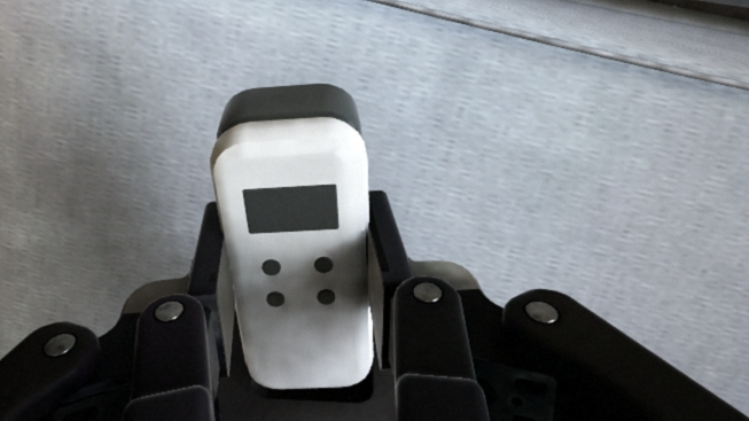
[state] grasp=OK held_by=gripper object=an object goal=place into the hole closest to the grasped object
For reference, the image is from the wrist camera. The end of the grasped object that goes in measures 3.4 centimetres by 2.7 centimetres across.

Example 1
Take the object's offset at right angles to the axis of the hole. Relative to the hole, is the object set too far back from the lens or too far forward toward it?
Too far forward toward the lens, 3.0 mm.
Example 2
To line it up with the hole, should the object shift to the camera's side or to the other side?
the other side
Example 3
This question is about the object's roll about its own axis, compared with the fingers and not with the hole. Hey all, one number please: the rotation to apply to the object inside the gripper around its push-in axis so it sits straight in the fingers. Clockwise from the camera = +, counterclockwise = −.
-3°
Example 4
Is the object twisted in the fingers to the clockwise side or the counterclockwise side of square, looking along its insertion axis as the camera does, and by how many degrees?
the clockwise side, 3 degrees
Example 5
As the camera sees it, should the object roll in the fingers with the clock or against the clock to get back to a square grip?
against the clock
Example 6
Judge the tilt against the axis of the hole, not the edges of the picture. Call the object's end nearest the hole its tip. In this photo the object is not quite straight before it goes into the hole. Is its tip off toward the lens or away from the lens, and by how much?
Toward the lens, 5°
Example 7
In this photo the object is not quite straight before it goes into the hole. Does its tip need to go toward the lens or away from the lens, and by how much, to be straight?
Away from the lens, 5°
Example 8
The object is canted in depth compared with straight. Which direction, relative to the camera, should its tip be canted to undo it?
Away from the camera
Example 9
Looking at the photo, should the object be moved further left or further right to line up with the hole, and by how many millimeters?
Further right, 0.7 mm
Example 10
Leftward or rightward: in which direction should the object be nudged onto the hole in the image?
Rightward
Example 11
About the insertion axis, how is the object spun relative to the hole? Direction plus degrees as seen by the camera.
CCW 5°
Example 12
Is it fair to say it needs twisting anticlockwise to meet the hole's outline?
No
